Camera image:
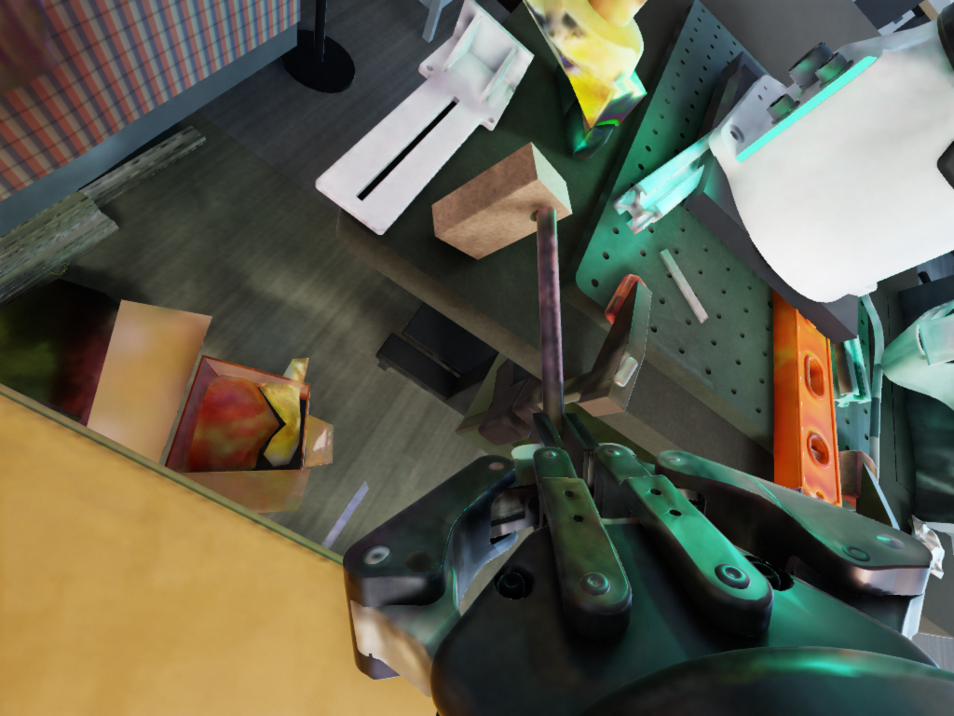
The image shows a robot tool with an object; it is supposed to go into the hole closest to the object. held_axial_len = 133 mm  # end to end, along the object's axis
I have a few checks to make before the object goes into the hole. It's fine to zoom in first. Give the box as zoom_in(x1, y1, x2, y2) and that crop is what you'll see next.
zoom_in(470, 150, 590, 270)
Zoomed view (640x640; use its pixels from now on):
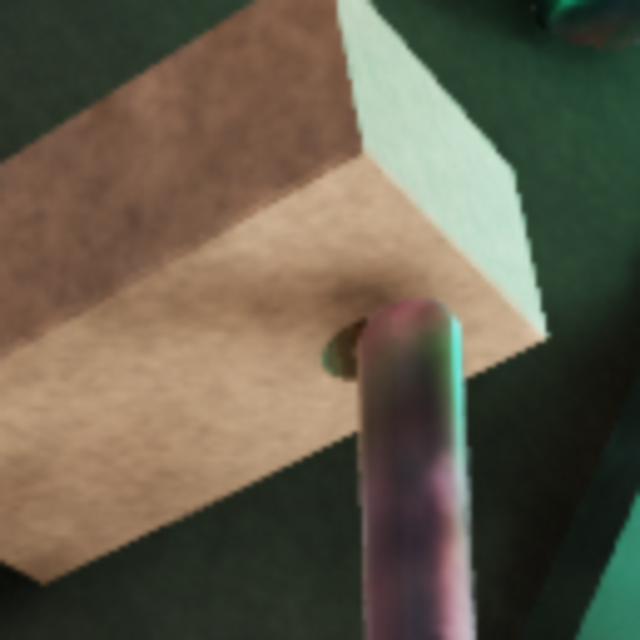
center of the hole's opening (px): (377, 347)
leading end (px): (409, 317)
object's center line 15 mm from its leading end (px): (414, 477)
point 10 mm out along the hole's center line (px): (394, 442)
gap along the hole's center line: 3.3 mm
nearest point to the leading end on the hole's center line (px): (382, 378)
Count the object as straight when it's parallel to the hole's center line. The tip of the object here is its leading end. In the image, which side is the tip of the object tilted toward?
Right
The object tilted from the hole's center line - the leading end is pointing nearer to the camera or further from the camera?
nearer
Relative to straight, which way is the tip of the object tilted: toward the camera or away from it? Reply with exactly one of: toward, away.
toward
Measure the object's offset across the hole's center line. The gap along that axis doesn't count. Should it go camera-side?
No.
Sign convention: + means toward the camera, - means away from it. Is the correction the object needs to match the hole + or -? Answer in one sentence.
The correction is -.
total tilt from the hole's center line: 9 degrees
